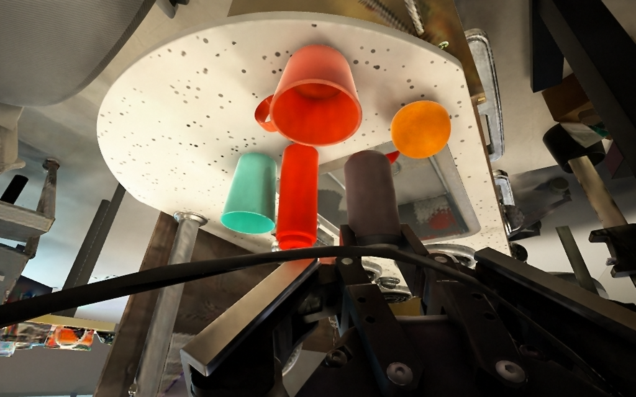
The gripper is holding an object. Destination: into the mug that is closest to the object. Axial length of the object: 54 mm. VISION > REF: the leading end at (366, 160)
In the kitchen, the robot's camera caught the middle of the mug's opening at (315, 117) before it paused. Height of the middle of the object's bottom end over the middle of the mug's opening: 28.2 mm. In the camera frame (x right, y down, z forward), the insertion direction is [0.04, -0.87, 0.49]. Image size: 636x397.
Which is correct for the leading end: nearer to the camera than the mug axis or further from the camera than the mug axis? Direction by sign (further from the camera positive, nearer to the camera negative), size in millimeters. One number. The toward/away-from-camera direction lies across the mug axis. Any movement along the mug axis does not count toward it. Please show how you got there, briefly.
Leading end at (366, 160), mug at (315, 117)
Gap along the axis ≈ 28.2 mm
Pushed straight in, it lands at (364, 125)
Its miss has a component of 7.6 px further from the camera
Scale that way ≈ 1.12 px/mm
Offset = 7.6 / 1.12 = 6.8 mm
Answer: 6.8

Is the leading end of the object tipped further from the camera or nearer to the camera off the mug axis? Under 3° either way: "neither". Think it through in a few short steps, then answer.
If it were straight, the object would be seen about 53° from end-on
It's seen about 59° from end-on
Its tail end leans 59 - 53 = 6° further from the camera, so its leading end points nearer to the camera
Answer: nearer

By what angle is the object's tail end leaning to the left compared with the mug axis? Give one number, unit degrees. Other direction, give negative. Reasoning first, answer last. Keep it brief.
Leading end at (366, 160)
50 mm back along its center line: (375, 241)
If it were straight, that would be at (369, 238)
The difference has a component of 7.3 px to the right
At about 1.94 px/mm, that's 7.3 / 1.94 = 3.8 mm
Its tail end leans asin(3.8 / 50) = 4° that way, so its leading end points to the left
Answer: -4

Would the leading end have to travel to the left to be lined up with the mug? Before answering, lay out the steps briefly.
Leading end at (366, 160), mug at (315, 117)
Gap along the axis ≈ 28.2 mm
Pushed straight in, it lands at (364, 125)
Its miss has a component of 49.0 px to the right
Scale that way ≈ 1.58 px/mm
Offset = 49.0 / 1.58 = 31.0 mm
Answer: yes

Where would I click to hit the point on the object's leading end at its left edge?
(345, 161)

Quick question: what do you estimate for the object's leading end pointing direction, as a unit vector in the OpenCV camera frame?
[-0.04, -0.91, 0.41]

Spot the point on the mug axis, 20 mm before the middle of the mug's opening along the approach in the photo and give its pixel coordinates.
(314, 142)
